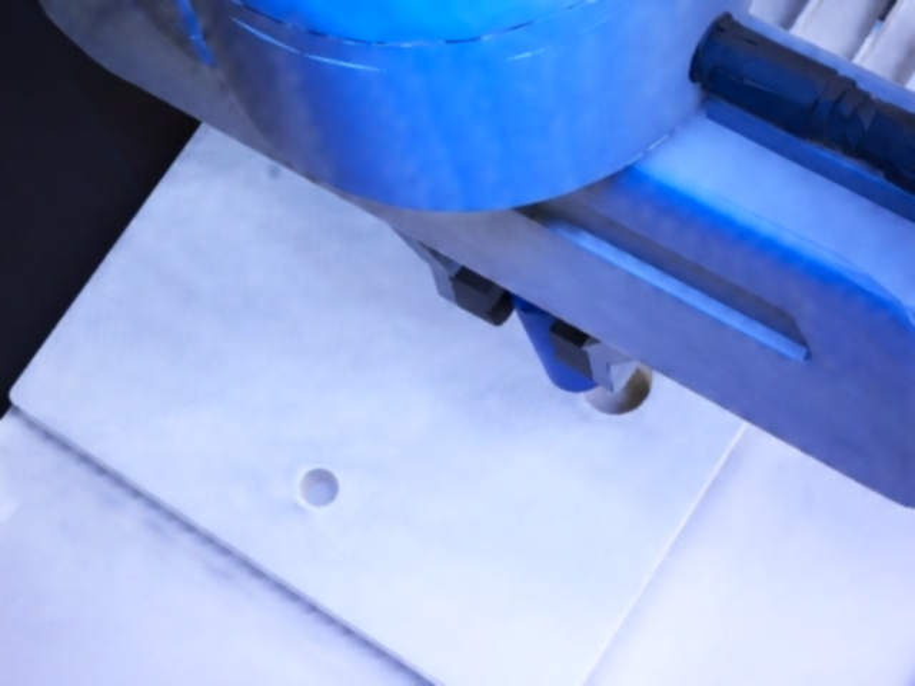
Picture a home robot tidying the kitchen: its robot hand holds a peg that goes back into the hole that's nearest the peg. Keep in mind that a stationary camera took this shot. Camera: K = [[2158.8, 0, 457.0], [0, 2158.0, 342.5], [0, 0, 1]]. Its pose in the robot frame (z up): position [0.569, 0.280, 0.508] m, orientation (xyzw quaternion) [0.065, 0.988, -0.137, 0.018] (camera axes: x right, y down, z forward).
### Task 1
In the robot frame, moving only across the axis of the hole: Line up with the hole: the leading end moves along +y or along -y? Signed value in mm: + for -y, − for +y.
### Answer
0.2
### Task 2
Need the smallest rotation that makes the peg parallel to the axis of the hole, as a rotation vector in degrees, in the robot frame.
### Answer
[-6, -8, 0]
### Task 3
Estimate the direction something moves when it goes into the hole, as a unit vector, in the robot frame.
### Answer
[0.00, 0.00, -1.00]
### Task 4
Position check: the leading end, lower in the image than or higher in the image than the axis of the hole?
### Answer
Lower
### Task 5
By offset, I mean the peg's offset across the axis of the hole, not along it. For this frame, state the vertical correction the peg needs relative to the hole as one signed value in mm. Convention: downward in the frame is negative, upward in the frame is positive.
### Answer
+1.3 mm
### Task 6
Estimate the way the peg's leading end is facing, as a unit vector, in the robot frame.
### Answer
[-0.14, 0.10, -0.99]
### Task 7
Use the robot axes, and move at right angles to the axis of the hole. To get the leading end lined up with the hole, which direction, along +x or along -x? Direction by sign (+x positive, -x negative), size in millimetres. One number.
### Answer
-8.5
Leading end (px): (578, 360)
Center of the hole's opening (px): (614, 378)
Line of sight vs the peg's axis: 22 degrees
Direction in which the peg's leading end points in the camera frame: [0.20, 0.34, 0.92]
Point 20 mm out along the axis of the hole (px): (616, 355)
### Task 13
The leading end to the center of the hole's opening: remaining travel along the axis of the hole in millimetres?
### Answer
Can't tell exactly from nearly end-on: roughly 0 to 43 mm. A look from the side would help.
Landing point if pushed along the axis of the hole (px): (578, 384)
